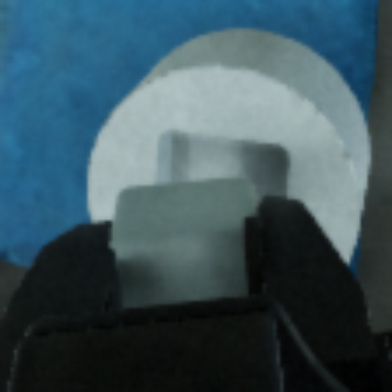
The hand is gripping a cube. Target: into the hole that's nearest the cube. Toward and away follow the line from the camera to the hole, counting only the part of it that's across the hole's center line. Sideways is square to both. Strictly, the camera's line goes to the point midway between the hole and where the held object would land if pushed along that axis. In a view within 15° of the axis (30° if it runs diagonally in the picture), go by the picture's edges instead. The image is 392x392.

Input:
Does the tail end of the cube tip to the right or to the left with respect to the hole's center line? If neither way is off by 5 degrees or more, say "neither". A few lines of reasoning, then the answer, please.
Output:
Leading end at (192, 241)
20 mm back along its center line: (190, 296)
If it were straight, that would be at (166, 290)
The difference has a component of 24.5 px to the right
At about 6.22 px/mm, that's 24.5 / 6.22 = 3.9 mm
Its tail end leans asin(3.9 / 20) = 11° that way, so its leading end points to the left
So: right

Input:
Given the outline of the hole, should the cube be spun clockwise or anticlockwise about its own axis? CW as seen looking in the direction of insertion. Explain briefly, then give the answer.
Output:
Across its leading end, its midline runs from (125, 248) to (259, 235)
Matched to the hole, that would run from (124, 237) to (259, 246)
So it's rolled about 10° anticlockwise
So: clockwise

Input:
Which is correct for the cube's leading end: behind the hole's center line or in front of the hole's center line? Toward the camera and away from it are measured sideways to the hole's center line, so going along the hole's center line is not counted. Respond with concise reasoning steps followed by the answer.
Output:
Leading end at (192, 241), hole at (219, 201)
Gap along the axis ≈ 30.3 mm
Pushed straight in, it lands at (222, 183)
Its miss has a component of 16.6 px toward the viewer
Scale that way ≈ 4.54 px/mm
Offset = 16.6 / 4.54 = 3.7 mm
So: in front

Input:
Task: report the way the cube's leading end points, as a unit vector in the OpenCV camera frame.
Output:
[0.04, -0.18, 0.98]
